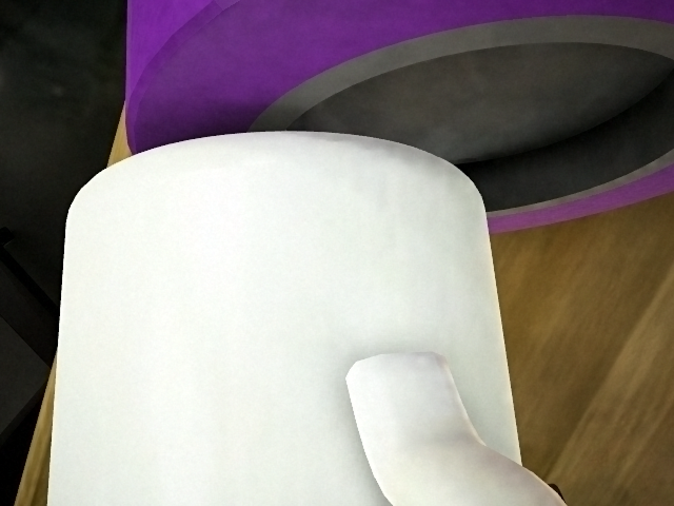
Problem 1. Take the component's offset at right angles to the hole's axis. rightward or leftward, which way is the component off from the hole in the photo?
leftward
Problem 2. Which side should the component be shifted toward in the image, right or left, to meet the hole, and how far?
Right, 33.1 mm
